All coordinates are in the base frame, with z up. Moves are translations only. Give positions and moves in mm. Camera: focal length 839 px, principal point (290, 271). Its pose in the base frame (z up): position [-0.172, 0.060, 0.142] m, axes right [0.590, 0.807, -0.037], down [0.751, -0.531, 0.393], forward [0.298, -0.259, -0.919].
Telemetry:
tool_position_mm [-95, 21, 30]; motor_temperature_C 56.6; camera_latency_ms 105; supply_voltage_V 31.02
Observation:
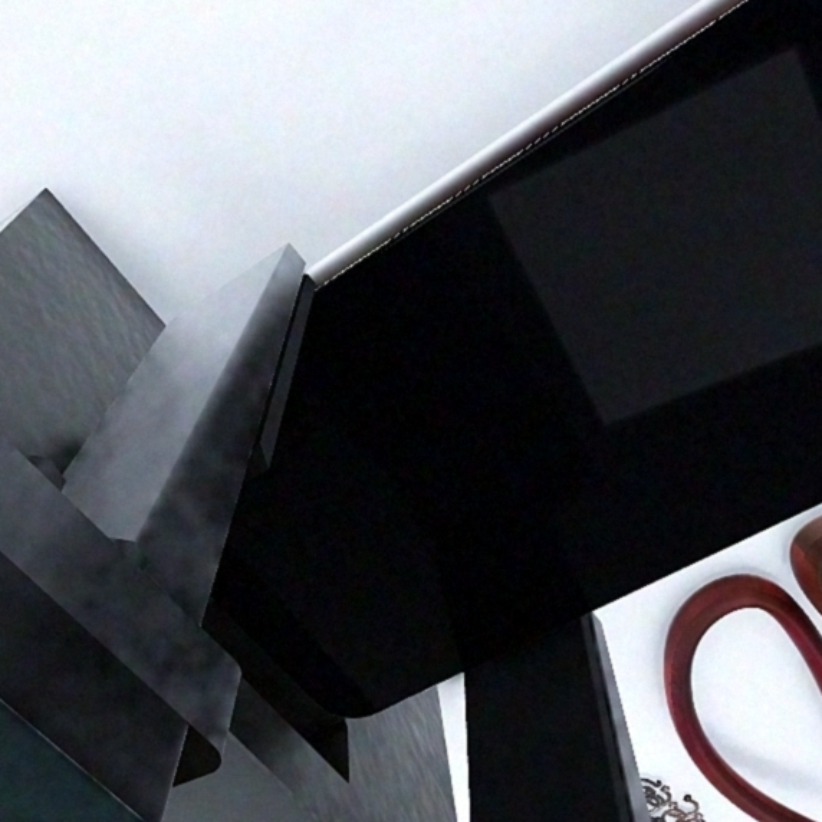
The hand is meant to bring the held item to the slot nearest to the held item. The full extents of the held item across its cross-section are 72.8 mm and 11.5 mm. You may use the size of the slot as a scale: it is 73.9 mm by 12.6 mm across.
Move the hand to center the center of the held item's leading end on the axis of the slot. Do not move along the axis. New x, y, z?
[-90, 21, 36]
